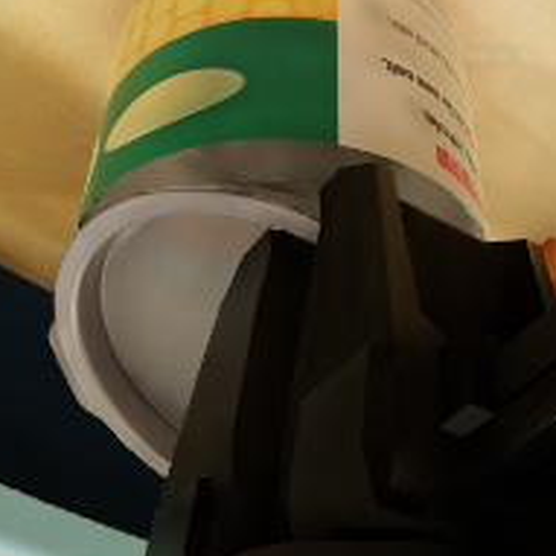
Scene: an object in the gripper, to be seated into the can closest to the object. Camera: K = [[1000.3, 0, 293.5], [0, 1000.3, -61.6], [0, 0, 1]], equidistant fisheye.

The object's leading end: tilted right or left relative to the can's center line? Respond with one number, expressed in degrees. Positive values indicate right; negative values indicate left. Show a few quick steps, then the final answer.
Leading end at [275, 346]
10 mm back along its center line: [250, 389]
If it were straight, that would be at [273, 404]
The difference has a component of 23.6 px left
At about 7.1 px/mm, that's 23.6 / 7.1 = 3.3 mm
Its rear end leans asin(3.3 / 10) = 19° that way, so its leading end points right
Final answer: 19

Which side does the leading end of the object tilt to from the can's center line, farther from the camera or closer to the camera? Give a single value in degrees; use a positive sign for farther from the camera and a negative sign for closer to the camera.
15

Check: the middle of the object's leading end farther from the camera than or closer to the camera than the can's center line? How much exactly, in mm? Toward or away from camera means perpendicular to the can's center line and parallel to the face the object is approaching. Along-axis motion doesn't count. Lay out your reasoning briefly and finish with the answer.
Leading end at [275, 346], can at [282, 275]
Gap along the axis ≈ 12.9 mm
Pushed straight in, it lands at [278, 278]
Its miss has a component of 3.7 px farther from the camera
Scale that way ≈ 3.76 px/mm
Offset = 3.7 / 3.76 = 1.0 mm
Final answer: 1.0 mm farther

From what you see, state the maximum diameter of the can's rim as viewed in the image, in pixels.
399

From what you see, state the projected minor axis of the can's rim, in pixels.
239

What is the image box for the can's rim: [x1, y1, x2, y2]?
[82, 136, 481, 376]
